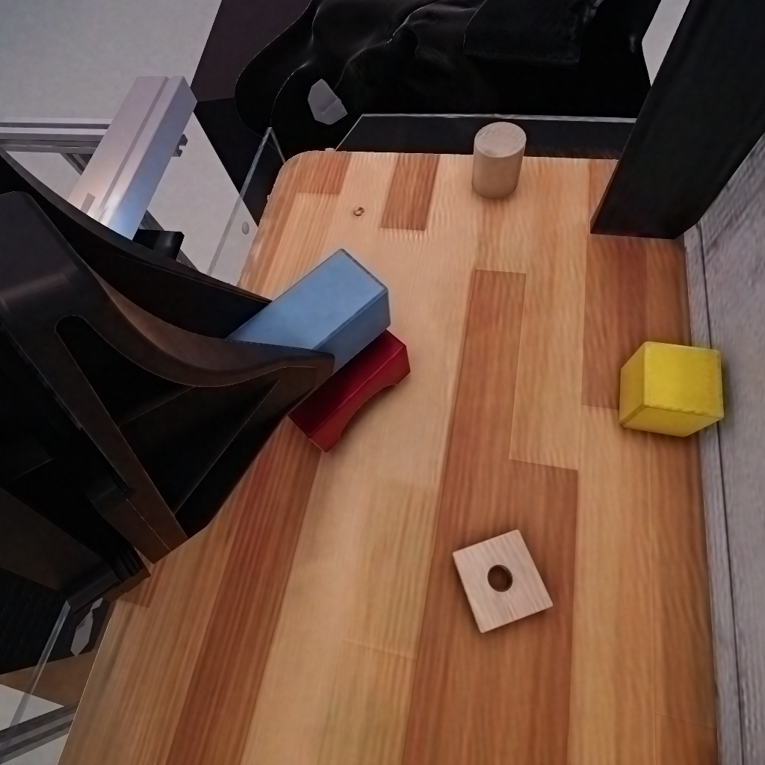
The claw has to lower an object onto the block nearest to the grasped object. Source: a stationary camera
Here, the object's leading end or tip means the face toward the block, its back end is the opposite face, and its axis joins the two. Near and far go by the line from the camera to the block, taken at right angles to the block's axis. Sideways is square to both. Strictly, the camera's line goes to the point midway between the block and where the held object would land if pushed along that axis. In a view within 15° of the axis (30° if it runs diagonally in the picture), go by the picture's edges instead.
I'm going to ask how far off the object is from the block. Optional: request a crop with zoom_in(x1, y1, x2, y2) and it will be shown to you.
zoom_in(180, 210, 480, 510)
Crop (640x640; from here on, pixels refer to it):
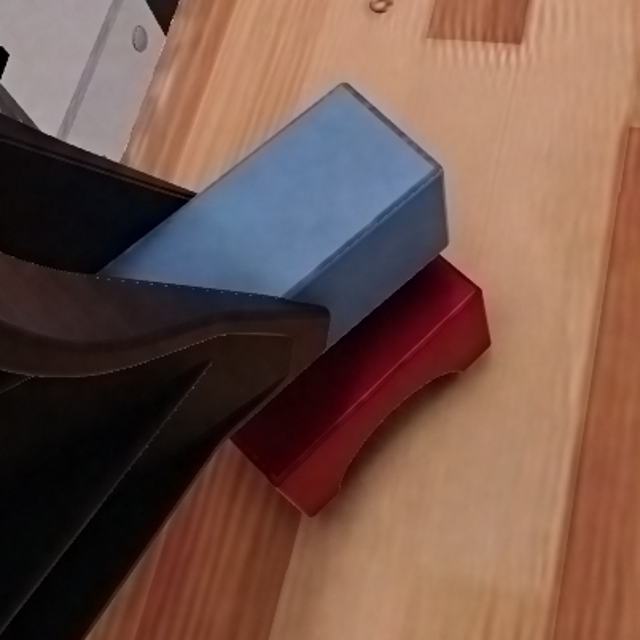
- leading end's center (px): (298, 294)
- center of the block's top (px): (336, 341)
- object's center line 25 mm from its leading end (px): (269, 232)
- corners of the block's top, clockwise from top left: (186, 394), (390, 210), (485, 288), (274, 488)
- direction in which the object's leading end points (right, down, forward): [0.07, 0.36, 0.93]
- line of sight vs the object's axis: 28°
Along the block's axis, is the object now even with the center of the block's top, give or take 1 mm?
no
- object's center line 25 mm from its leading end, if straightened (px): (260, 229)
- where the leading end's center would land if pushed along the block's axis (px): (314, 321)
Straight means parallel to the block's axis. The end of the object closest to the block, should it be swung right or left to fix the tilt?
It should be swung right.
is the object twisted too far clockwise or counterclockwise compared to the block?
clockwise
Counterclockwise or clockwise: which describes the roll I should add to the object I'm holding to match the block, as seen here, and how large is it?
Counterclockwise, 2°.
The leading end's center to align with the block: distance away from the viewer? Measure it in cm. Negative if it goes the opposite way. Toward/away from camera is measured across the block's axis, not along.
-0.7
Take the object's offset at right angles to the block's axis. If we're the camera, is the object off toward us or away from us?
away from us
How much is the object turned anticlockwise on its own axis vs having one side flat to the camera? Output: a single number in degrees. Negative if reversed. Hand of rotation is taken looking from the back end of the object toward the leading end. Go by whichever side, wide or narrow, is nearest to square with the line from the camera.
17
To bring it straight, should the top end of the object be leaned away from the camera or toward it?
Lean it 3 degrees away from the camera.
